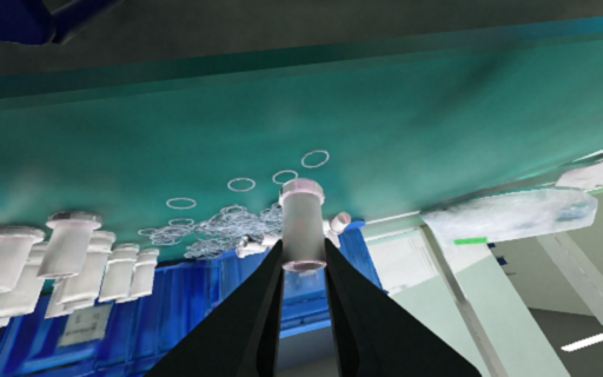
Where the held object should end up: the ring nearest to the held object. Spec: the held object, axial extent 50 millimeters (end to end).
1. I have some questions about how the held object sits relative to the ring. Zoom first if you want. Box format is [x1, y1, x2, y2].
[150, 140, 340, 330]
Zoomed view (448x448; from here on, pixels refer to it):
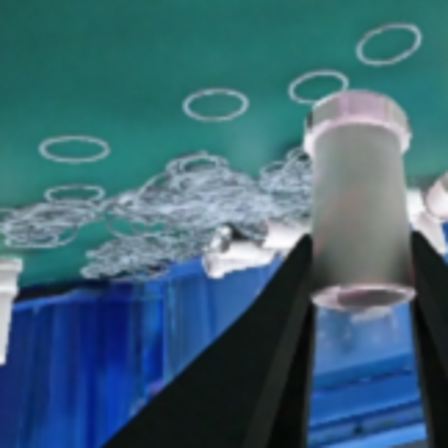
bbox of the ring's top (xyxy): [356, 24, 421, 65]
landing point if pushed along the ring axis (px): [335, 30]
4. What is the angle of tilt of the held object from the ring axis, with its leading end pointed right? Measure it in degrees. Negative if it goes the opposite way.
8
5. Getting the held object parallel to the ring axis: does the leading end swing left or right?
left
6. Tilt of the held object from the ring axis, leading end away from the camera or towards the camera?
away
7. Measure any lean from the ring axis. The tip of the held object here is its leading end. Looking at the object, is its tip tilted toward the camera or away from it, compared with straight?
away
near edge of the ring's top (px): [385, 26]
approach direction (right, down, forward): [-0.21, -0.88, 0.43]
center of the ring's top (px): [389, 46]
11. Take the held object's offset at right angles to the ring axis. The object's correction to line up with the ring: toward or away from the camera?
Away
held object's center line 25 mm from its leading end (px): [358, 195]
